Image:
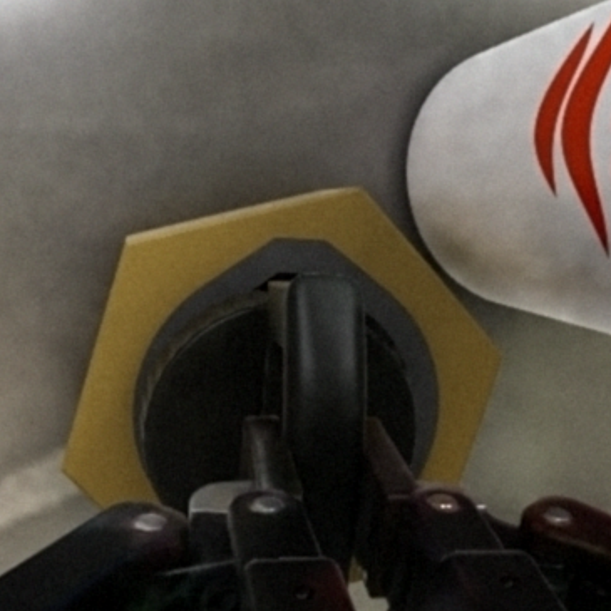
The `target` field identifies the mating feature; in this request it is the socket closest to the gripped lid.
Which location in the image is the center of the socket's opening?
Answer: (290, 415)
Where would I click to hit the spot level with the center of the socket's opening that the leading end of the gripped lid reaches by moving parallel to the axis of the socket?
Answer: (266, 412)
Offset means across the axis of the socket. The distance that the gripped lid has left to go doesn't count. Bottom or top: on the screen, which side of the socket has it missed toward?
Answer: top
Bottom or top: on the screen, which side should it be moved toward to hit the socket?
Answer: bottom
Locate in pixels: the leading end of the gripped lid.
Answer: (270, 418)
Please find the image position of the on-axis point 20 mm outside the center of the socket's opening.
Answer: (305, 434)
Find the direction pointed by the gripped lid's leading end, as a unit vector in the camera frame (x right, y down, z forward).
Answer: [-0.05, -0.13, 0.99]
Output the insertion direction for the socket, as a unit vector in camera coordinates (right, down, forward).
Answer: [-0.06, -0.12, 0.99]
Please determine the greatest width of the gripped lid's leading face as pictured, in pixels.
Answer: 257
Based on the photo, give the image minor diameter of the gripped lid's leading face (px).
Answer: 244
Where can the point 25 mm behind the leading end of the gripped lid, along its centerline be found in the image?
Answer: (286, 445)
